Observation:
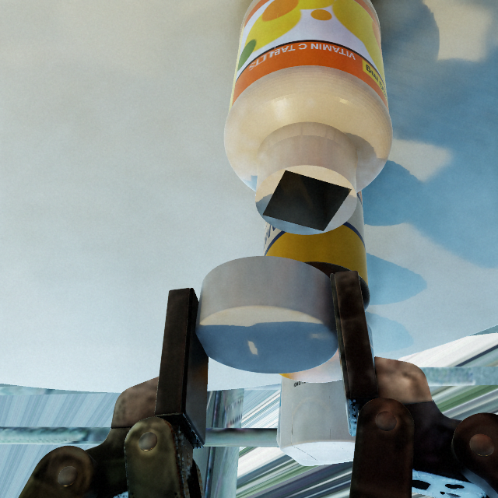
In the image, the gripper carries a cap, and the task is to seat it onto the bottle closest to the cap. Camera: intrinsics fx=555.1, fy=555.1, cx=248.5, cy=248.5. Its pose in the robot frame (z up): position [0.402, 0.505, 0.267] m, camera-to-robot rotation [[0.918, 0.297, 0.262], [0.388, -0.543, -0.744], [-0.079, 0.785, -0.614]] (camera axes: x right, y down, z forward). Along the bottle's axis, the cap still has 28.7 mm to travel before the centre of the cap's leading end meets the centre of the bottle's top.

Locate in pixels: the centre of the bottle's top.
(305, 202)
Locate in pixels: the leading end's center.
(268, 295)
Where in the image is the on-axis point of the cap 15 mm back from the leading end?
(265, 342)
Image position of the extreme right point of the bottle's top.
(356, 204)
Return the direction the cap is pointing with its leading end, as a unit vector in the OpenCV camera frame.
[0.07, -0.80, 0.59]
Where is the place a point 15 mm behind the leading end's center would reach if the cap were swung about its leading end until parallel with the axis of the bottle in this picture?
(265, 341)
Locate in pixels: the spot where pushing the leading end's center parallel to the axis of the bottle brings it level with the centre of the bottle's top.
(273, 220)
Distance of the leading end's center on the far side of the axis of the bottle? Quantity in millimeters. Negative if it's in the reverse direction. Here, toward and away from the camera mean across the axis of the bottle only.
9.1
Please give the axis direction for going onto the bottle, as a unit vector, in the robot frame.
[0.00, 0.00, -1.00]
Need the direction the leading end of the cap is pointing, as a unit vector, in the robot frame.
[-0.02, 0.02, -1.00]
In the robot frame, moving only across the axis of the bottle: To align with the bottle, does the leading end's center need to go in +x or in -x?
+x
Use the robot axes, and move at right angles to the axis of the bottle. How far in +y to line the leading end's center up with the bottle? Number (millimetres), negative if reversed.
12.3
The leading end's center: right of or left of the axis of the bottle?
Left
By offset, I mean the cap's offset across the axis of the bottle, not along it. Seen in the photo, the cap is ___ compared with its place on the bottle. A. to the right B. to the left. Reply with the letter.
B
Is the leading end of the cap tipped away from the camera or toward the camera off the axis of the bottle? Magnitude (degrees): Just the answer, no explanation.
Toward, 1.6°
